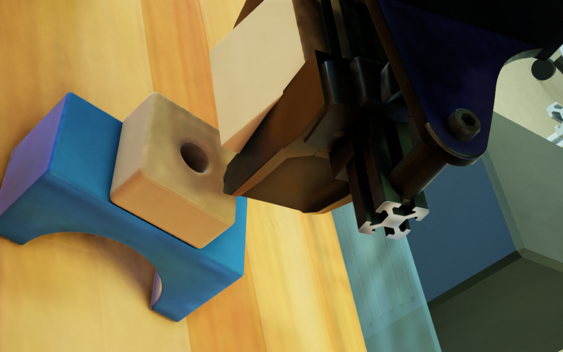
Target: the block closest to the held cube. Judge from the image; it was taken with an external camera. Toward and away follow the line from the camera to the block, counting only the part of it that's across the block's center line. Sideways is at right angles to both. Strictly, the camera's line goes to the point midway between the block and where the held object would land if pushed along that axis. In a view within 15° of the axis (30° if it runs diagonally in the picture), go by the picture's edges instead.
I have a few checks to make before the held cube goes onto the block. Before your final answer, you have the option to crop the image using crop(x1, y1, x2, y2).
crop(90, 0, 410, 320)
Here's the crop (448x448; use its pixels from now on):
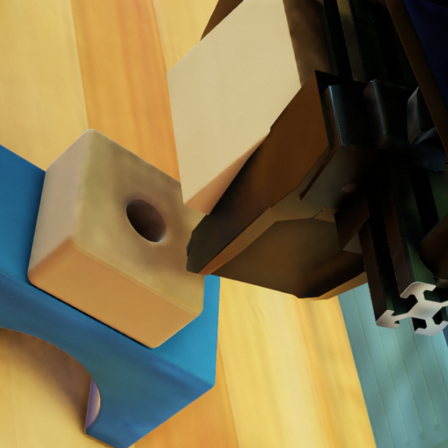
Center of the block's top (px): (146, 217)
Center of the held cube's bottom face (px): (237, 166)
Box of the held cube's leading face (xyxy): [165, 72, 309, 259]
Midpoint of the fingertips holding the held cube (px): (249, 208)
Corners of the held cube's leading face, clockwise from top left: (165, 72), (284, 132), (309, 259), (183, 205)
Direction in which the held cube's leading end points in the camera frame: [-0.67, 0.51, 0.54]
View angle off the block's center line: 53.9°
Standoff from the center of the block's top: 20 mm
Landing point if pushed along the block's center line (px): (165, 226)

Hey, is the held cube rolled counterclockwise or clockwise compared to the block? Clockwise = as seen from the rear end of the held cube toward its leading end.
Counterclockwise

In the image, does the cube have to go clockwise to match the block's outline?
Yes.
